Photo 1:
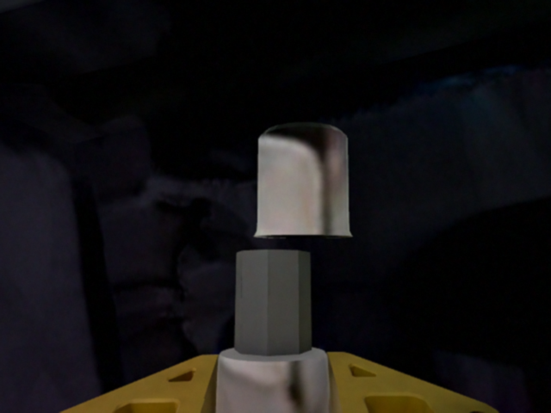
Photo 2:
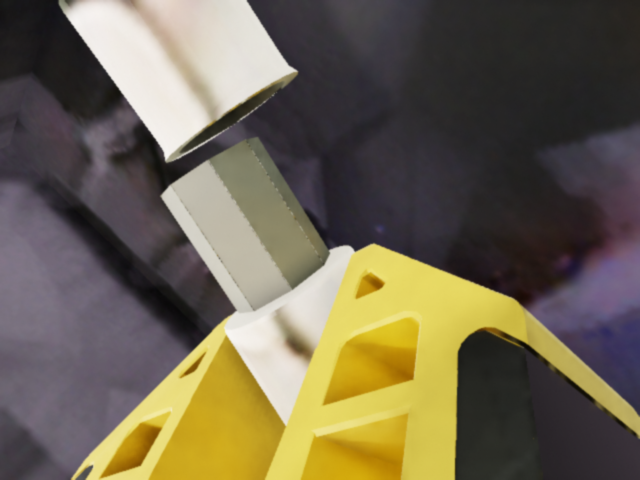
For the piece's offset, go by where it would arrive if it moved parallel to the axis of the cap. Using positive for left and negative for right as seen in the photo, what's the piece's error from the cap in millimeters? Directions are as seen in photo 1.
+7.2 mm
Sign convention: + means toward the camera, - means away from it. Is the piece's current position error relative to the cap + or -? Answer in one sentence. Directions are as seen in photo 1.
The error is +.
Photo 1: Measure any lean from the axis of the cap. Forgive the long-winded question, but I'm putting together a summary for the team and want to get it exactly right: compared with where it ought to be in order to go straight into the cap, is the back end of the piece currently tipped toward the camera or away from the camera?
Toward
